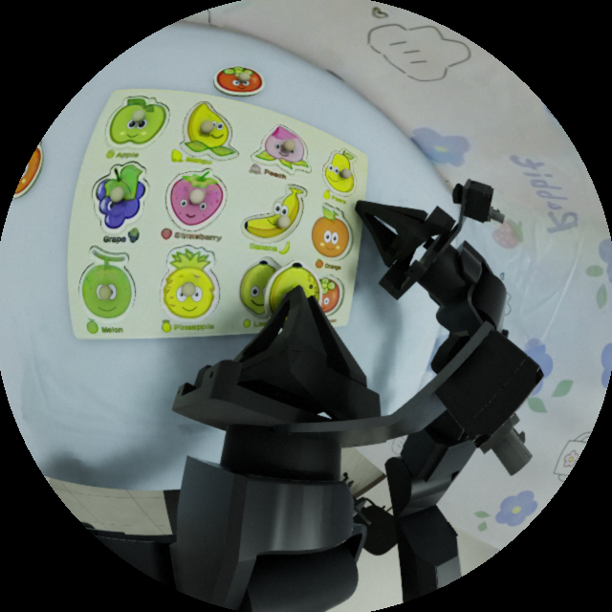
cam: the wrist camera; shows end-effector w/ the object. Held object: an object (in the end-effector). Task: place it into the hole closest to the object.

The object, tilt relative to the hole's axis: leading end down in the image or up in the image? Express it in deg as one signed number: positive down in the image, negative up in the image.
+1
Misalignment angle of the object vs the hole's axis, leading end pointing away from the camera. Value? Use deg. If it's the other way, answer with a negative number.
+7
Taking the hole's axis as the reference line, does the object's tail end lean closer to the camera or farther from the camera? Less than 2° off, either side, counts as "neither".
closer
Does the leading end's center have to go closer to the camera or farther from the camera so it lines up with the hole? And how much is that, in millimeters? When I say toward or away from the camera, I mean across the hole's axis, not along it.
closer, 9 mm
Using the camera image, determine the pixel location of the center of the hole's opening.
[264, 288]
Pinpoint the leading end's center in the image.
[293, 297]
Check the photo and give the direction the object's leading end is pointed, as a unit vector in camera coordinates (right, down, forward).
[-0.45, -0.19, 0.87]
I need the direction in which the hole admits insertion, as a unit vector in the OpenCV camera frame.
[-0.54, -0.24, 0.81]
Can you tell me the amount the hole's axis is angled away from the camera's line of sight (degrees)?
24°
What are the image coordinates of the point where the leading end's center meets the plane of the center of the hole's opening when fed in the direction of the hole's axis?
[274, 289]
